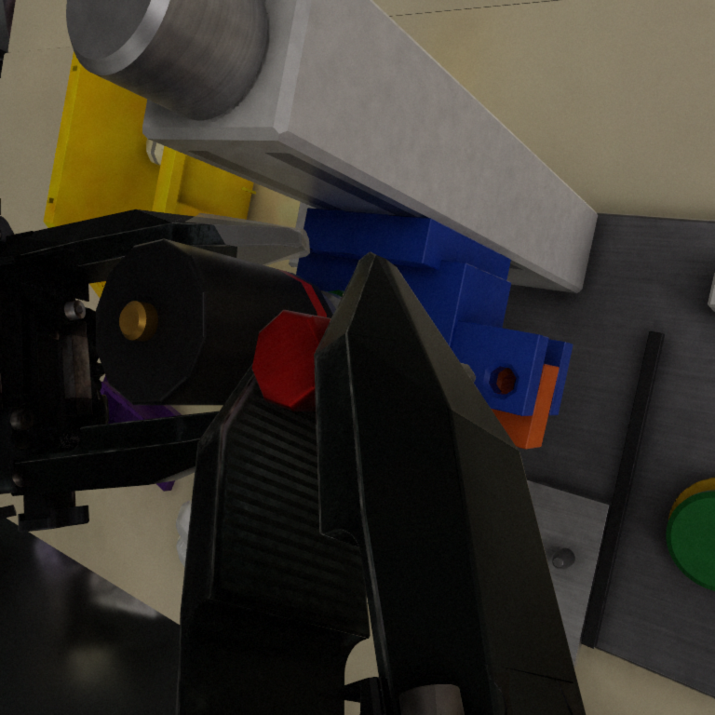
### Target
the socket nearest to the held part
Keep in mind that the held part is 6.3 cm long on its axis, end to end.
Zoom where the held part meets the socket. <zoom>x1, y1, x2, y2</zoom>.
<zoom>430, 300, 590, 460</zoom>
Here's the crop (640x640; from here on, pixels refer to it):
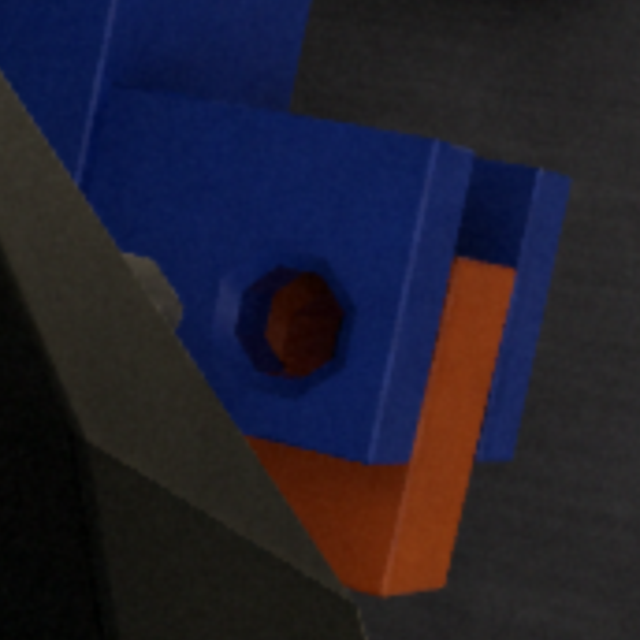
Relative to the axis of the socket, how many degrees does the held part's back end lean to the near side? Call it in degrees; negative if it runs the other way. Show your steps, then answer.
Leading end at (163, 311)
10 mm back along its center line: (79, 303)
If it were straight, that would be at (88, 304)
The difference has a component of 9.1 px to the far side
At about 16.67 px/mm, that's 9.1 / 16.67 = 0.5 mm
Its back end leans asin(0.5 / 10) = 3° that way, so its leading end points to the near side
So: -3
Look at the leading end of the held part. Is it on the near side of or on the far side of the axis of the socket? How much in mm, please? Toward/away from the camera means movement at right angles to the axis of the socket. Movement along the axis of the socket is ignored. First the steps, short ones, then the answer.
Leading end at (163, 311), socket at (282, 322)
Gap along the axis ≈ 29.1 mm
Pushed straight in, it lands at (343, 328)
Its miss has a component of 61.5 px to the near side
Scale that way ≈ 14.27 px/mm
Offset = 61.5 / 14.27 = 4.3 mm
So: 4.3 mm to the near side
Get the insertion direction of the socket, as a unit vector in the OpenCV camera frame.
[0.55, 0.06, 0.83]
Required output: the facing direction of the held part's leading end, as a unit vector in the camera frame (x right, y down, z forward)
[0.60, 0.07, 0.80]
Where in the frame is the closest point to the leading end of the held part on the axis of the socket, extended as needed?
(95, 304)
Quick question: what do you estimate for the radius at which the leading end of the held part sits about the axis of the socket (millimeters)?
4.3
